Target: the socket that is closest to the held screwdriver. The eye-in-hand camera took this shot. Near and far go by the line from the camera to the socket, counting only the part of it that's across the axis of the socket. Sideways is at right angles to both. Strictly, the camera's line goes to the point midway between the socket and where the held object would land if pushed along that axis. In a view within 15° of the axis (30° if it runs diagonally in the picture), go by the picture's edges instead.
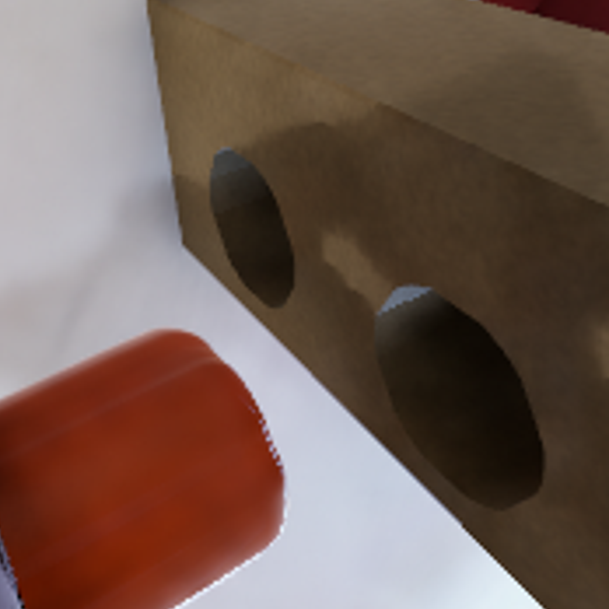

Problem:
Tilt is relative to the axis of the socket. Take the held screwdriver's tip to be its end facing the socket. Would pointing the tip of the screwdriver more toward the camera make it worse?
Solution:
No
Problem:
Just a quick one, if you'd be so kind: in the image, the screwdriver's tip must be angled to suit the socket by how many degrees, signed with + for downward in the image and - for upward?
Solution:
+3.6°
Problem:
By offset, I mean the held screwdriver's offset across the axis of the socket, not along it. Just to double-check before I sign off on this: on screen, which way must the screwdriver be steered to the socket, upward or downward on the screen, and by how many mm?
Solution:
Downward, 8 mm
